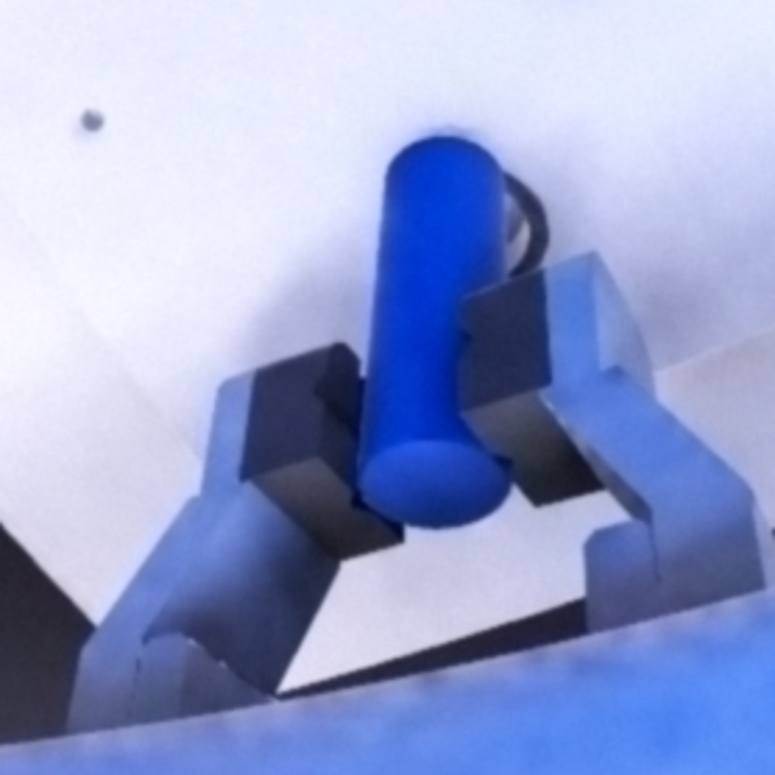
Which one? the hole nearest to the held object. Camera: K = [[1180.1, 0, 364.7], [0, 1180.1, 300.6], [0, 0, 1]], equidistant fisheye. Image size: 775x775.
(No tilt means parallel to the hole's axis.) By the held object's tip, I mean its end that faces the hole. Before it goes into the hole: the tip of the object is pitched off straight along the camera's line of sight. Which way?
Toward the lens

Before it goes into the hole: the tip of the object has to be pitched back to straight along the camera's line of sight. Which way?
Away from the lens

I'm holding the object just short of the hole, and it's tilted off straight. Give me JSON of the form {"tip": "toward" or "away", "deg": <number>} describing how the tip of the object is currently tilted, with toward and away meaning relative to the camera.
{"tip": "toward", "deg": 11}

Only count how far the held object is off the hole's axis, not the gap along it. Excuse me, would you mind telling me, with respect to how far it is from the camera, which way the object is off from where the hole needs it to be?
Too near the camera

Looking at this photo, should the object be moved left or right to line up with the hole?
It should be moved right.
